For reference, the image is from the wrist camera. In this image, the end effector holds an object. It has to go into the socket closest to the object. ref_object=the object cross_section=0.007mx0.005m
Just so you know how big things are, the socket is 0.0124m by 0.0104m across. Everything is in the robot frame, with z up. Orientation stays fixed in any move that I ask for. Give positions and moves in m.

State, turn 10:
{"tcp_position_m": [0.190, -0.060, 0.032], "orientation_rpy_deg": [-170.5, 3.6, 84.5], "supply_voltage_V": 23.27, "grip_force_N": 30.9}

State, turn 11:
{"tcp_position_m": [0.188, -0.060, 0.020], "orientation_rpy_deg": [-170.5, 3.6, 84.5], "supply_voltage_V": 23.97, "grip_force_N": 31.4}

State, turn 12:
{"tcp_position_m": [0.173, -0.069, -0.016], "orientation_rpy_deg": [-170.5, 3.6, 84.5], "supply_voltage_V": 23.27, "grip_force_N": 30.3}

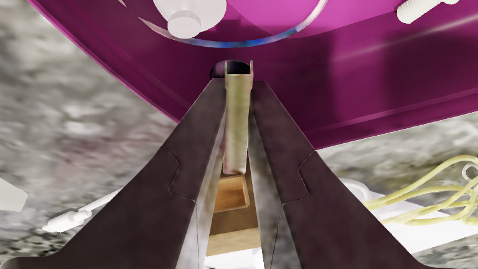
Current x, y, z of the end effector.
[0.173, -0.069, -0.016]
